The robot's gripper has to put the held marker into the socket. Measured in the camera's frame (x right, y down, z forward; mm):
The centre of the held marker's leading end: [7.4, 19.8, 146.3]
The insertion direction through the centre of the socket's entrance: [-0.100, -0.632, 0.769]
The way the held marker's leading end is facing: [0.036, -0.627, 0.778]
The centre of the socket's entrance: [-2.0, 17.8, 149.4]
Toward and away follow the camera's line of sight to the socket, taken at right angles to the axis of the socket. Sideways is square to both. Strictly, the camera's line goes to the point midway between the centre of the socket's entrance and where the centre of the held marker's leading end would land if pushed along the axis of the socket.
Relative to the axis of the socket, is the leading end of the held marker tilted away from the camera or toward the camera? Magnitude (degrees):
1° away
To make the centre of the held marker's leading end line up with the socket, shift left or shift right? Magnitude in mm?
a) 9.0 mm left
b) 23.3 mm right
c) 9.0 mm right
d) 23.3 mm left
a
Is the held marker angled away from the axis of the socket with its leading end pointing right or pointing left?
Right
